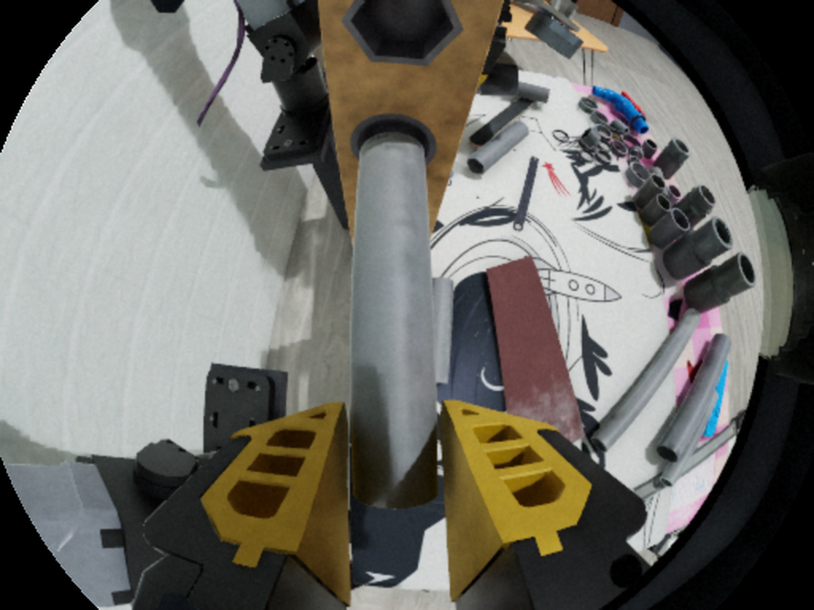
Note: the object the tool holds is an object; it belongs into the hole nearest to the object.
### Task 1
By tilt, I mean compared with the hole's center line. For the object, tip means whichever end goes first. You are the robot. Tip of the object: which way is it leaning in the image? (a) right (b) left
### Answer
b
